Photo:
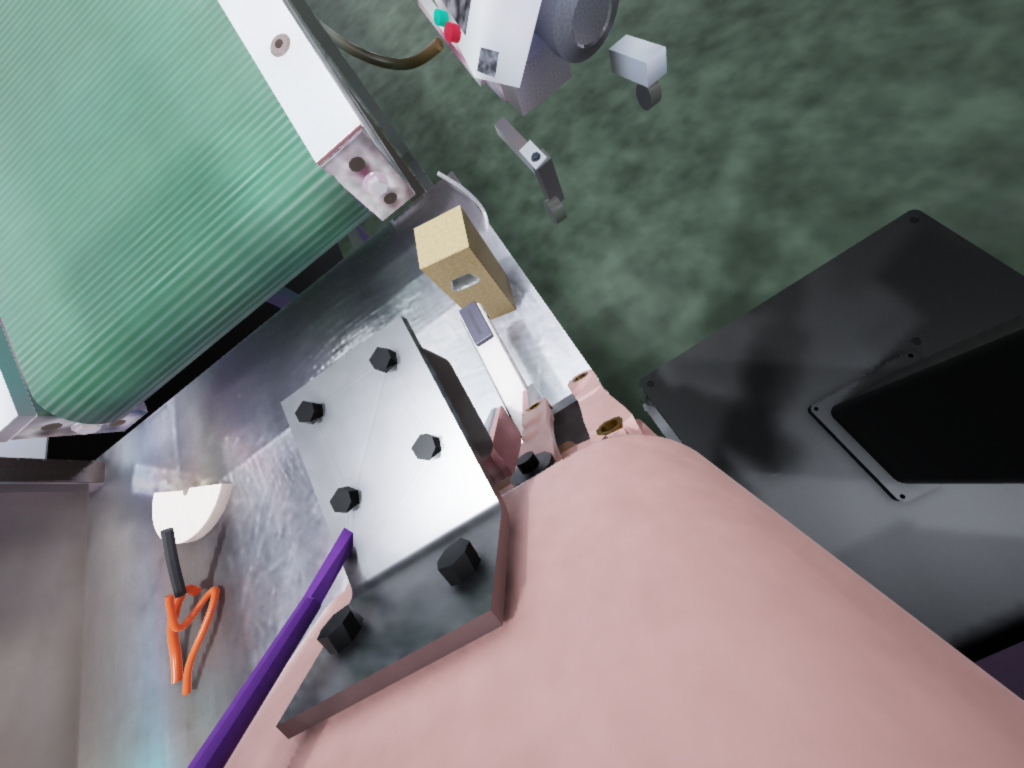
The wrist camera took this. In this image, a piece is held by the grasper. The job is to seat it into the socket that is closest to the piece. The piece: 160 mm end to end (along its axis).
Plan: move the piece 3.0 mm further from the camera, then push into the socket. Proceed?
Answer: Not yet. Swing the piece's rear end 13 degrees to the left and 4 degrees further from the camera, pivoting on its leading end. Then make that move, and guide it straight in.
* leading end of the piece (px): (468, 308)
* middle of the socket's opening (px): (463, 282)
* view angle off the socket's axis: 52 degrees
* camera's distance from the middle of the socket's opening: 24.1 cm
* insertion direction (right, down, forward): [-0.21, -0.92, 0.34]
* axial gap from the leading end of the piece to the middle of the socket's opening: 22.9 mm
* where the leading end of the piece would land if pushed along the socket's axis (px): (462, 279)
